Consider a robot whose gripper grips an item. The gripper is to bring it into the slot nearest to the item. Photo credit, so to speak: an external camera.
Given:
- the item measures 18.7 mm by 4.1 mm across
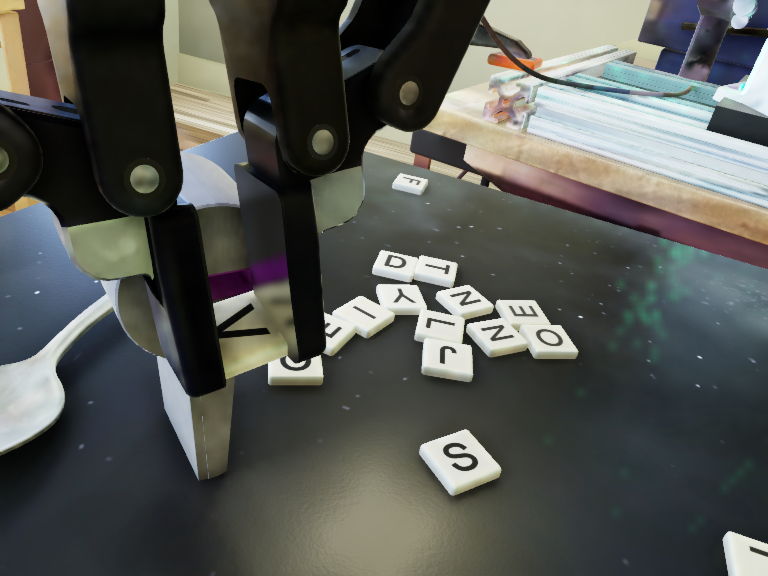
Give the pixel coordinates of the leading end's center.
[220, 306]

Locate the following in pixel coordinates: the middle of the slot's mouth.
[211, 287]

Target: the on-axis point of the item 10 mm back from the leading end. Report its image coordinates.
[238, 335]

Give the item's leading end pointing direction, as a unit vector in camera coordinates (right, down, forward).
[-0.52, -0.60, 0.60]

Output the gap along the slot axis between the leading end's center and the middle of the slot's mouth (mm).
7.0 mm

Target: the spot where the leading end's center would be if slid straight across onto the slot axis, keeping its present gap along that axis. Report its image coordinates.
[223, 303]

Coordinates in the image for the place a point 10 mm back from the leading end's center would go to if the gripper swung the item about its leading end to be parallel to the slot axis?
[238, 331]

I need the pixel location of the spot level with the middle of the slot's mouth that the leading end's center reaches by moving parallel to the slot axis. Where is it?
[209, 290]

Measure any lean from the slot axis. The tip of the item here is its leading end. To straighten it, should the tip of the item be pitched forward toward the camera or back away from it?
The tip should be pitched back away from the camera.

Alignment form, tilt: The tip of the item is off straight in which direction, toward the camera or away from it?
The tip is off straight by 7° toward the camera.

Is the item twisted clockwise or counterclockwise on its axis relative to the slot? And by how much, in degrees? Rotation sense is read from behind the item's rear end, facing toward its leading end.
counterclockwise, 9°

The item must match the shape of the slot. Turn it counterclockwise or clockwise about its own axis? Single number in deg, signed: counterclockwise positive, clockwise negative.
-9

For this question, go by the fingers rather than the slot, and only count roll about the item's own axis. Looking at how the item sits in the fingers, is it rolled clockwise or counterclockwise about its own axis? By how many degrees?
counterclockwise, 3°

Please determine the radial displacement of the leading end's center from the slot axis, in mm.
0.7 mm
